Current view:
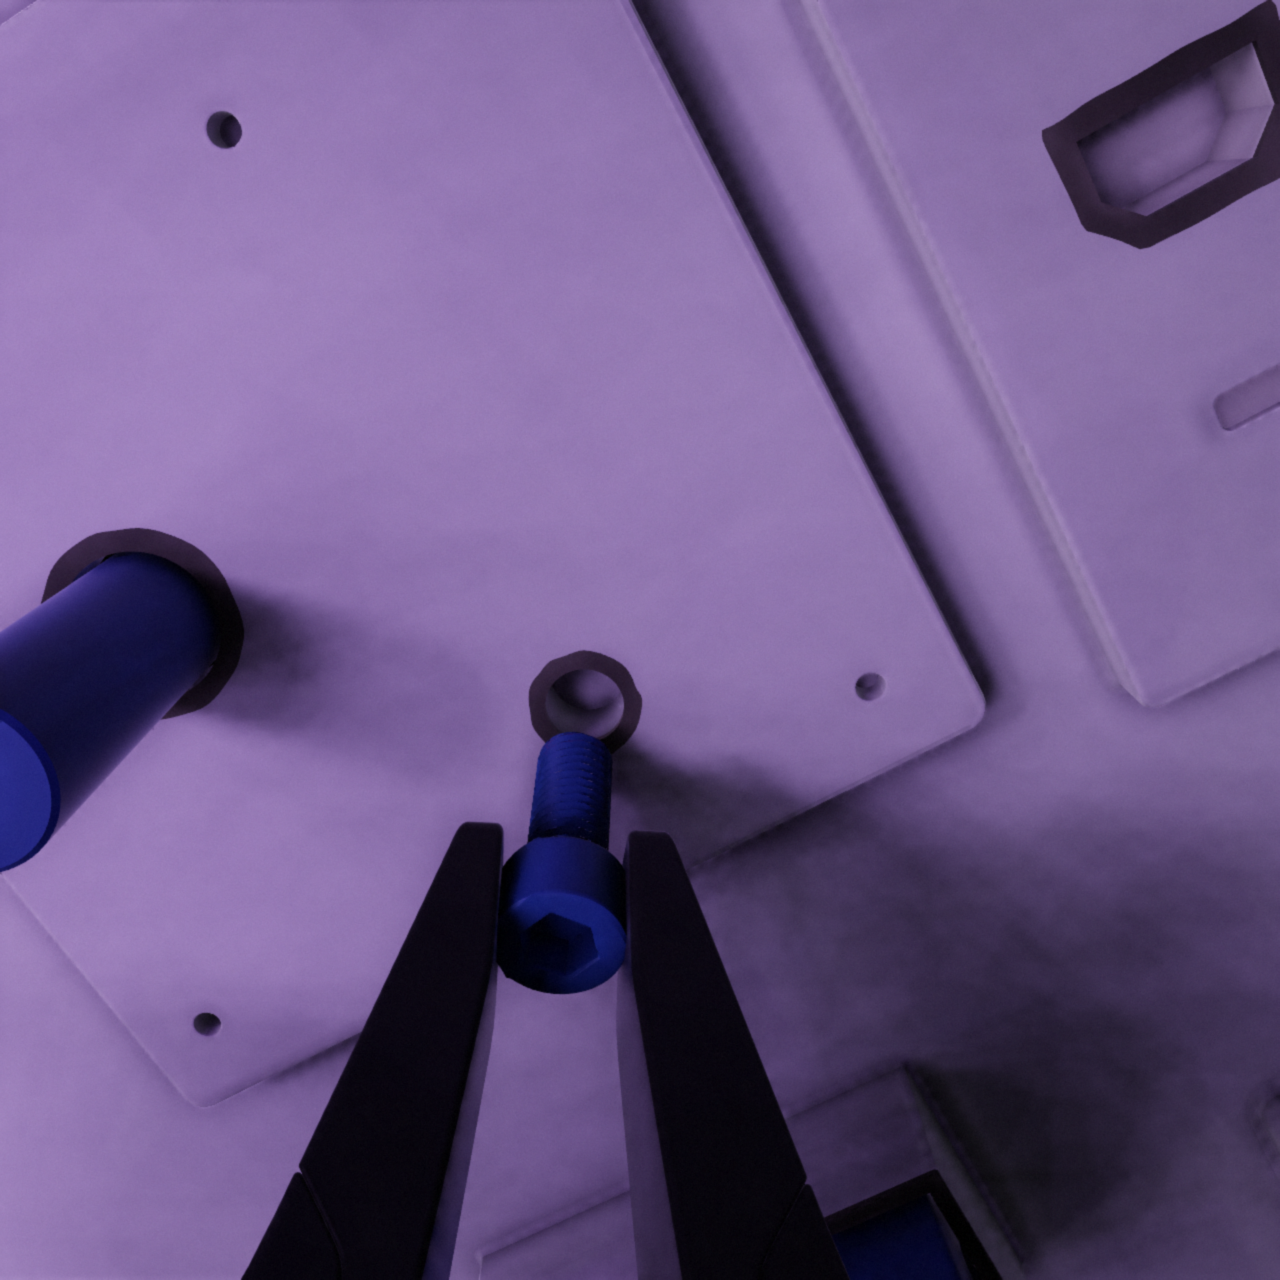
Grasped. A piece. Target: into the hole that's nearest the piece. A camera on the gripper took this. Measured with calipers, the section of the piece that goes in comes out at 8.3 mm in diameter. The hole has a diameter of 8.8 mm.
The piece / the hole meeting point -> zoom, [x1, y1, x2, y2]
[360, 640, 780, 1060]
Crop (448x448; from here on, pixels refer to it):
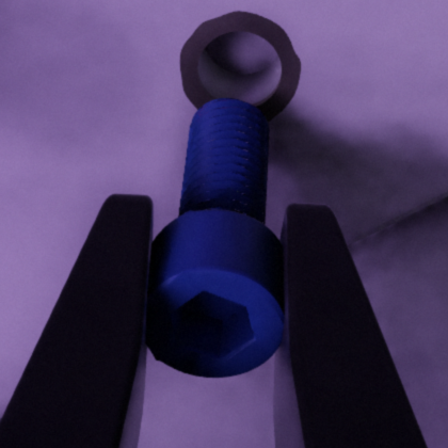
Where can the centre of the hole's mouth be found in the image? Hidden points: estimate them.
[239, 70]
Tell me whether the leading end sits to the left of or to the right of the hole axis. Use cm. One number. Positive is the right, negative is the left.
0.0
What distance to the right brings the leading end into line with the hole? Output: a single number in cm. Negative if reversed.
0.0
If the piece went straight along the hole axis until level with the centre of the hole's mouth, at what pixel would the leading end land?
[231, 109]
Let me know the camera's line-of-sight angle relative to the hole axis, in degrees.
22.1
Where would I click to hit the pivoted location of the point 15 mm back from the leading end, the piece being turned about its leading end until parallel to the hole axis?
[222, 194]
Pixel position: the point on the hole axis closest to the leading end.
[238, 86]
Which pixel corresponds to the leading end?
[229, 126]
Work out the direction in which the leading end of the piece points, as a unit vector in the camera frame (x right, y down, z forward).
[0.01, -0.50, 0.87]
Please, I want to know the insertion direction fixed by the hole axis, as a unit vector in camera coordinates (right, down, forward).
[-0.01, -0.33, 0.95]
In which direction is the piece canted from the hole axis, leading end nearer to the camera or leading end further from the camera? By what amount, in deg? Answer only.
11.0° nearer
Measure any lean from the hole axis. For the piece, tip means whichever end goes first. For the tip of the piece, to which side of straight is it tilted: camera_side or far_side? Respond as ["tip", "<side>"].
["tip", "camera_side"]
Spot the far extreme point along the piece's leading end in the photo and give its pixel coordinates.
[226, 158]
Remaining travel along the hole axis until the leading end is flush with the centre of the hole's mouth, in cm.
0.4 cm
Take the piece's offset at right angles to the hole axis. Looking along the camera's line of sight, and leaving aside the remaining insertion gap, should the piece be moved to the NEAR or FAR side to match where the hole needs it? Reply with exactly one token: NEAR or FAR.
NEAR
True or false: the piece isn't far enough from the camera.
False
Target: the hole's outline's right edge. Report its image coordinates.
[281, 74]
